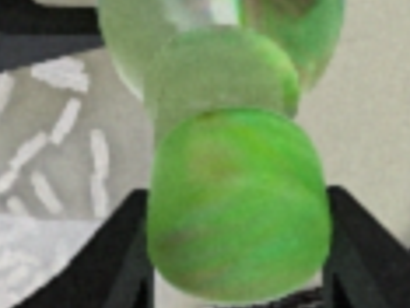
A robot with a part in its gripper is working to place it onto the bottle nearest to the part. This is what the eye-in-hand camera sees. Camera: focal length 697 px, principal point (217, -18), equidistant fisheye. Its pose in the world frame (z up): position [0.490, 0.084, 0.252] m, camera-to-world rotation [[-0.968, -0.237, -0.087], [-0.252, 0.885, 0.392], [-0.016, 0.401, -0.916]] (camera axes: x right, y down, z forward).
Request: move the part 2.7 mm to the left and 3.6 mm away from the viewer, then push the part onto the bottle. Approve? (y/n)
No. That move goes the wrong way. Shift the part 2.7 mm to the left and 3.6 mm toward the viewer. Then guide it straight on.

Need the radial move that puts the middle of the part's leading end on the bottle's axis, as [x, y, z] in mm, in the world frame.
[3.5, -2.8, 0.0]

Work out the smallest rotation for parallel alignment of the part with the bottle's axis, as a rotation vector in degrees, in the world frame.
[0, 1, 0]

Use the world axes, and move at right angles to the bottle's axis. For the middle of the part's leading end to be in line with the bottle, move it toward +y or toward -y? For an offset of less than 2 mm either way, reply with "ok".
-y

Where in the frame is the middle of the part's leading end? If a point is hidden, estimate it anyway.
(236, 173)

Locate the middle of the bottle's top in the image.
(221, 150)

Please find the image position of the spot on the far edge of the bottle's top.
(221, 202)

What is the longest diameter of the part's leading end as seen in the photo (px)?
170 px

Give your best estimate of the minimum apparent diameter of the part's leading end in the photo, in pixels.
129 px

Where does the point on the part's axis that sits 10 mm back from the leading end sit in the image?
(237, 211)

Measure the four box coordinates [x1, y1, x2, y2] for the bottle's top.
[152, 93, 289, 201]

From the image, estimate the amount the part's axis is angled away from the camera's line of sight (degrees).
39.5°

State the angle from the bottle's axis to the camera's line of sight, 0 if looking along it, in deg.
37.5°

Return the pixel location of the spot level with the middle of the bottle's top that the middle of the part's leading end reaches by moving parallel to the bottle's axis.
(236, 166)

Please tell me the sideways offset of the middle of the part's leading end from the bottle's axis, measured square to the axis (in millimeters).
4.5 mm
